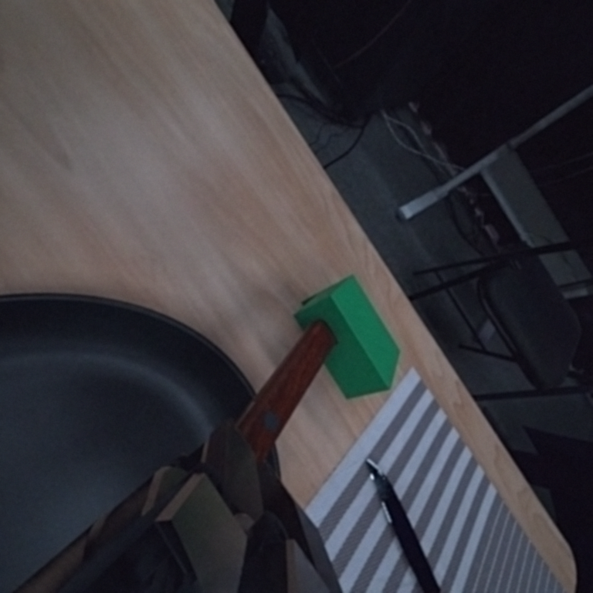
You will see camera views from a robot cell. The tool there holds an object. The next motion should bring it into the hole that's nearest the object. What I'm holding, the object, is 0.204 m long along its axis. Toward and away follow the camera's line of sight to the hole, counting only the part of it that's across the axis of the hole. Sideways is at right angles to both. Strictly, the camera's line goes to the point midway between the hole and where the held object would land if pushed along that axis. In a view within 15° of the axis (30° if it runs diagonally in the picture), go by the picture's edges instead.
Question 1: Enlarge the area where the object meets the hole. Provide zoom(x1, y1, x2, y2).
zoom(230, 270, 380, 420)
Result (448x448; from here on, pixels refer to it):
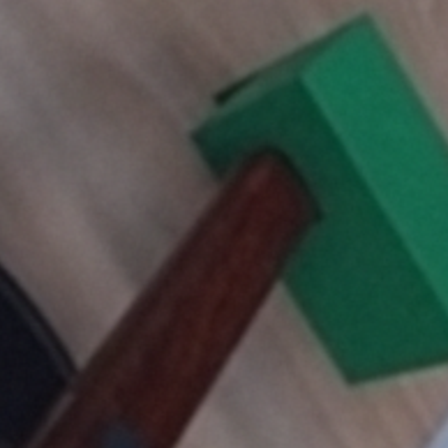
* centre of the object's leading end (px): (277, 183)
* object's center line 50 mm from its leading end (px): (141, 384)
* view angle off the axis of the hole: 36°
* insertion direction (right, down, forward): [0.46, -0.34, 0.82]
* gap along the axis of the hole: 1 mm
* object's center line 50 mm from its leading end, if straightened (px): (135, 355)
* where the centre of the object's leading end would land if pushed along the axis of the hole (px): (280, 180)
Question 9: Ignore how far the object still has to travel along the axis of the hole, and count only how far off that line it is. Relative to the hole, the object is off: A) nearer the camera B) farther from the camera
A
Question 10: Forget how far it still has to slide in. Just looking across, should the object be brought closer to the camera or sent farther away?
farther away
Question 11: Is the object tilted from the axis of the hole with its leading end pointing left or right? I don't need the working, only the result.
left
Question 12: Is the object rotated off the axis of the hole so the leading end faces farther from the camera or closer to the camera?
closer
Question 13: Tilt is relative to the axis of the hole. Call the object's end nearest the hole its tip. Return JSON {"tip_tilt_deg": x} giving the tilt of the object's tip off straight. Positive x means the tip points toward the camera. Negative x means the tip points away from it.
{"tip_tilt_deg": 5}
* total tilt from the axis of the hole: 6°
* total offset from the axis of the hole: 2 mm
